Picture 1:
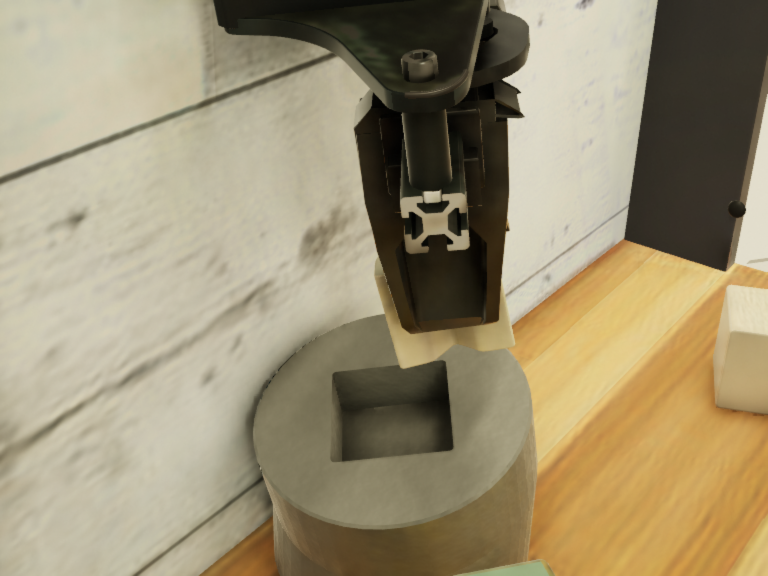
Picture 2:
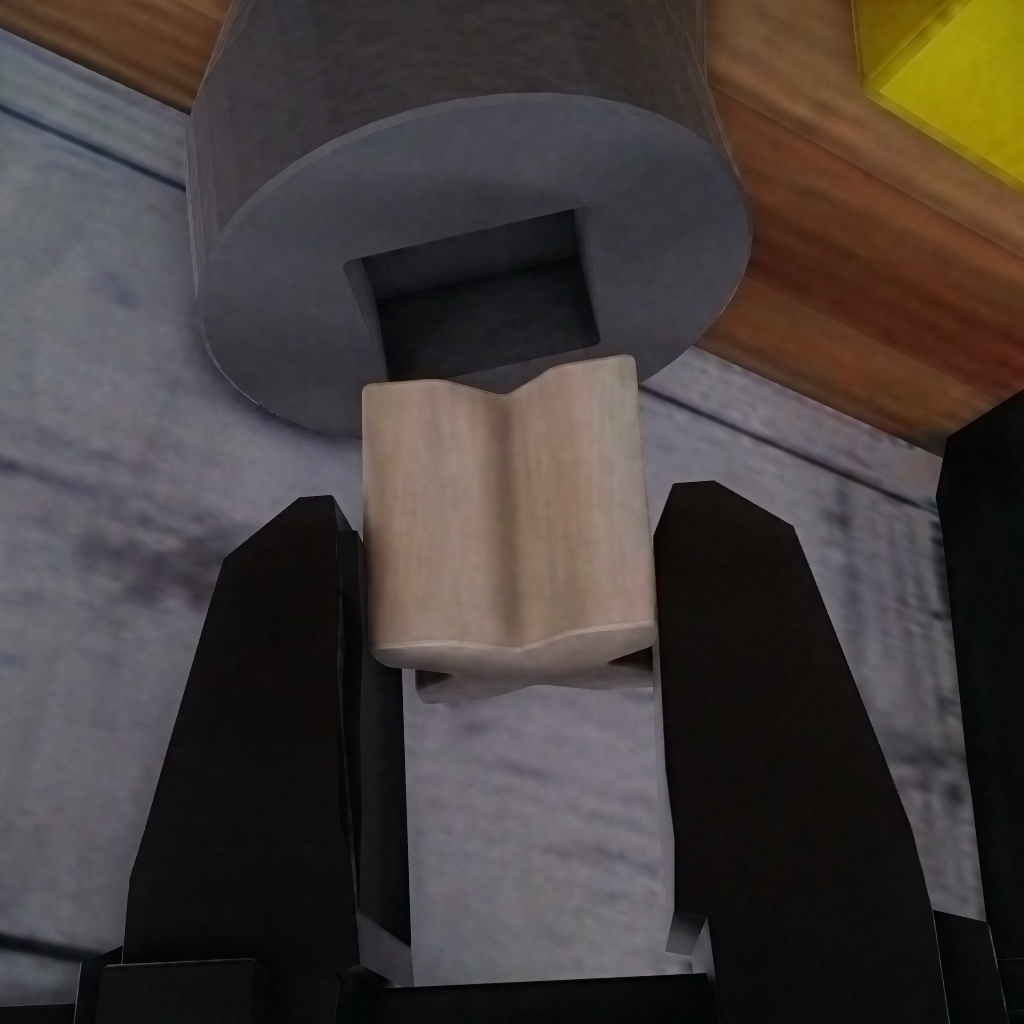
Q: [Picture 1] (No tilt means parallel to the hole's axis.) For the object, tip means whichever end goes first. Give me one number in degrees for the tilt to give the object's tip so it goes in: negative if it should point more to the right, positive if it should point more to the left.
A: +4°
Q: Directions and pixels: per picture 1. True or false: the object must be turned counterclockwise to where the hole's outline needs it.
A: False
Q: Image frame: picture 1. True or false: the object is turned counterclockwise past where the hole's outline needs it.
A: True
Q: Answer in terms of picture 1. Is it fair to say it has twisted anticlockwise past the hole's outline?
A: Yes
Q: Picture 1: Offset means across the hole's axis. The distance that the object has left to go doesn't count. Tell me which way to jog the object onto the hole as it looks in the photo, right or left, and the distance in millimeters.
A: Left, 17.5 millimeters
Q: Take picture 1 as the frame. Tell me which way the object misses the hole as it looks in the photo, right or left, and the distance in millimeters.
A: Right, 17.5 millimeters
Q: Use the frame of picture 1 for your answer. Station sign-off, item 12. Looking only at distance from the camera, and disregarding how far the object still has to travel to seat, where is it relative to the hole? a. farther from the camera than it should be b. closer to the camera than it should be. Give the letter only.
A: b
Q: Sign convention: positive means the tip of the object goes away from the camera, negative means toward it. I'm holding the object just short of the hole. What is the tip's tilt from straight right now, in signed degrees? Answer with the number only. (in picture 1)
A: -9
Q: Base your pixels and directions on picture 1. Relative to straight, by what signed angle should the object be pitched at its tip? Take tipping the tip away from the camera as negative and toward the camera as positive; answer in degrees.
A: -9°
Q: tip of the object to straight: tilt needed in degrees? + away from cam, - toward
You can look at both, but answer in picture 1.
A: +9°
